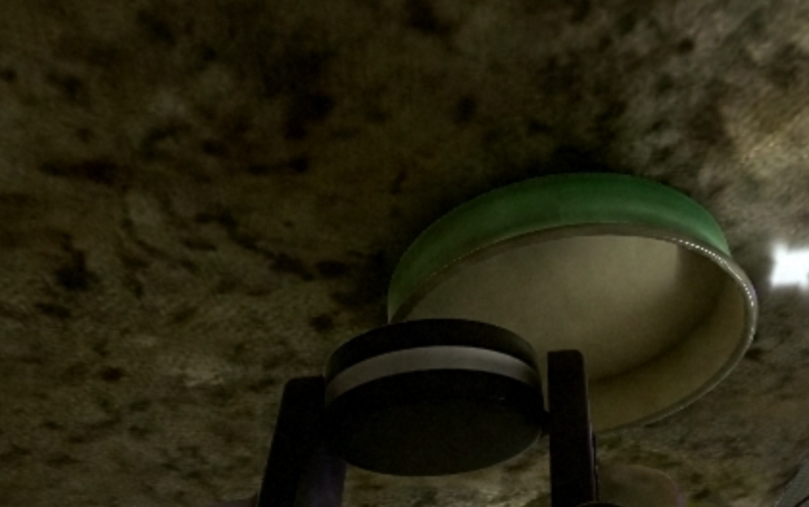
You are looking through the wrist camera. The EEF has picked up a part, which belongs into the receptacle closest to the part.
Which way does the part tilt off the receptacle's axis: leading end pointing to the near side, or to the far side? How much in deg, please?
6° to the near side
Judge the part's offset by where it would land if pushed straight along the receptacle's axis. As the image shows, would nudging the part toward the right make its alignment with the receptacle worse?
No
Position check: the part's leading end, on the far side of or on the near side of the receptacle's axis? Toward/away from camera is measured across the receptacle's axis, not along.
Near side
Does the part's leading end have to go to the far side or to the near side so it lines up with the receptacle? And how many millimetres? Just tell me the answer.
9 mm to the far side
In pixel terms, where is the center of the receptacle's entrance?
[568, 357]
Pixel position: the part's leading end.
[431, 371]
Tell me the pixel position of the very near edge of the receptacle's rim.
[567, 239]
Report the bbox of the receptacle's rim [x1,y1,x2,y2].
[392, 238, 747, 443]
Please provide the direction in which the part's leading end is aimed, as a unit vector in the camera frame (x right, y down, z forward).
[-0.08, -0.89, 0.45]
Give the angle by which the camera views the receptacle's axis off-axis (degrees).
57
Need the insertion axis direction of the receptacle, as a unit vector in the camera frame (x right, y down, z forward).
[-0.09, -0.83, 0.55]
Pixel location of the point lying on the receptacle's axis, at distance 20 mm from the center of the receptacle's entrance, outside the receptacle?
[584, 446]
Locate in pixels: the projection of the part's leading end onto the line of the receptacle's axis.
[572, 377]
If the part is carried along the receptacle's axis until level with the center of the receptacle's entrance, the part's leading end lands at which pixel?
[430, 350]
